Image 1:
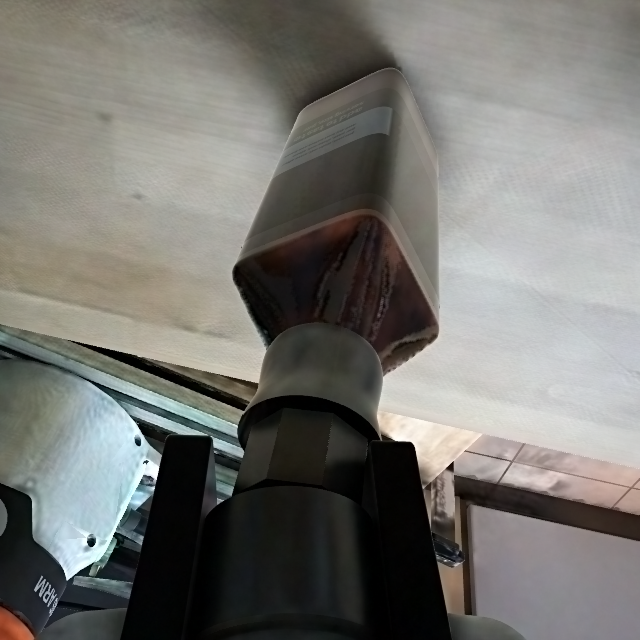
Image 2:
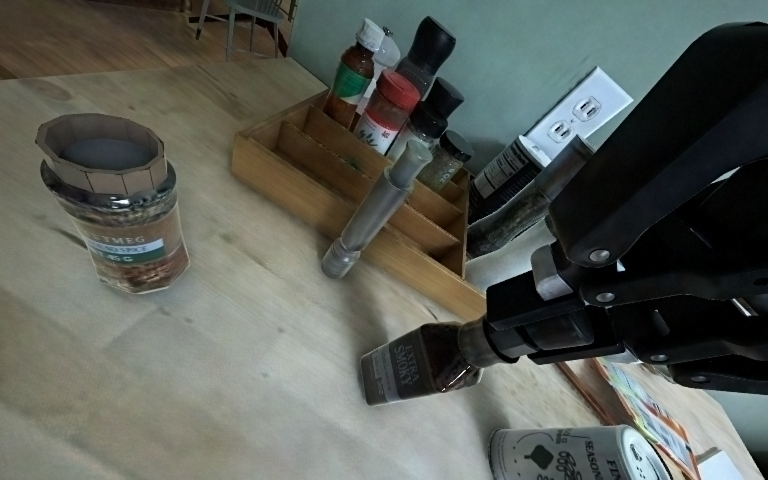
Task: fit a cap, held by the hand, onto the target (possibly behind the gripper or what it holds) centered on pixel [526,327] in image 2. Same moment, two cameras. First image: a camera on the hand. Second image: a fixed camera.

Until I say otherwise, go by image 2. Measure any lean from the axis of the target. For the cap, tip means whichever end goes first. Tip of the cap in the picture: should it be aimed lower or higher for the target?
lower
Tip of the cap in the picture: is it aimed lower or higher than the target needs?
higher
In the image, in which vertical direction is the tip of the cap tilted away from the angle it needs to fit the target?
Up
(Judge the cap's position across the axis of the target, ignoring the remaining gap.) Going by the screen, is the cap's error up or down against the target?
The error is up on the screen.
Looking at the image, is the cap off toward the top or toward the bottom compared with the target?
It's off toward the top of the image.
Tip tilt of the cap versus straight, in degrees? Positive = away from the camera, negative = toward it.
-8°
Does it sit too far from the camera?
Yes.
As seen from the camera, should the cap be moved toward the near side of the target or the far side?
near
